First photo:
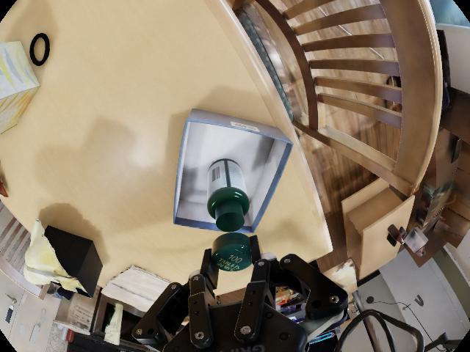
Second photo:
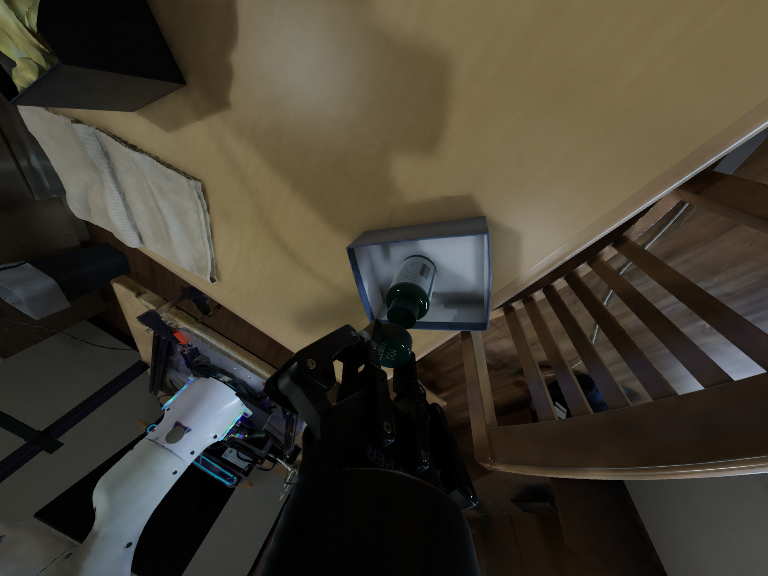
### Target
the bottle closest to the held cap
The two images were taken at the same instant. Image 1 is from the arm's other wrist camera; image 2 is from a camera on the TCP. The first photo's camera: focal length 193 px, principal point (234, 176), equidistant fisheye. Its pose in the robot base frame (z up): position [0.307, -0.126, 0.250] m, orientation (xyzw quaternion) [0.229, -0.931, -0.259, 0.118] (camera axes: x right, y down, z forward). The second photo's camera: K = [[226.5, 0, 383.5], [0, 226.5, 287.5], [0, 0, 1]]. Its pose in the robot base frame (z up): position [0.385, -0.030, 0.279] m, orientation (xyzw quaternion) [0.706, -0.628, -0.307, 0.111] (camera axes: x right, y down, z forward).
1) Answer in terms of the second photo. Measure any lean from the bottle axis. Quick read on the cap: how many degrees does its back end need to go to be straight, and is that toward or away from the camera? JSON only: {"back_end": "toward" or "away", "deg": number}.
{"back_end": "away", "deg": 4.1}
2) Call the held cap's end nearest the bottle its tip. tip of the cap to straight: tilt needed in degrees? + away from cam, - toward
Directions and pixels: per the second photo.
-4.1°
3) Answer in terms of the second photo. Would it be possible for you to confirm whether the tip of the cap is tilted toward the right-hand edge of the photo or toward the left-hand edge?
It is tilted toward the left-hand edge.
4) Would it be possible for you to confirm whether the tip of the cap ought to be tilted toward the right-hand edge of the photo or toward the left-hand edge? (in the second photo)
It ought to be tilted toward the right-hand edge.
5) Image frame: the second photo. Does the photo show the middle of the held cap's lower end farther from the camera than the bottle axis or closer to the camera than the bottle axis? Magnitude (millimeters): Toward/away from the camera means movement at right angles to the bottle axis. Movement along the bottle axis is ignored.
1 mm farther
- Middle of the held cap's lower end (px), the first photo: (232, 246)
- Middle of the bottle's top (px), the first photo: (230, 222)
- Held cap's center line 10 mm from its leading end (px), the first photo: (233, 254)
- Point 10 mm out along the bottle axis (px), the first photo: (231, 229)
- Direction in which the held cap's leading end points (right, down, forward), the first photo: [-0.09, -0.46, 0.89]
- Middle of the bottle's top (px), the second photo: (401, 318)
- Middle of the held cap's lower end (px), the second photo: (391, 339)
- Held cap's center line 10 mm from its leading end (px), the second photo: (389, 346)
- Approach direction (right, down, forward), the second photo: [0.29, -0.54, 0.79]
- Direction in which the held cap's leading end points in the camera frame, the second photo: [0.22, -0.51, 0.83]
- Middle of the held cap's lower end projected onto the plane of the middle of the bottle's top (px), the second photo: (399, 318)
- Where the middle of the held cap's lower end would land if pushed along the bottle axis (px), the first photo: (229, 224)
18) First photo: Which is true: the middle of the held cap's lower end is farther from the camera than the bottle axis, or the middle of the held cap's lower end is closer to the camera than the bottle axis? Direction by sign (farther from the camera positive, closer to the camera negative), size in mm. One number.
+2
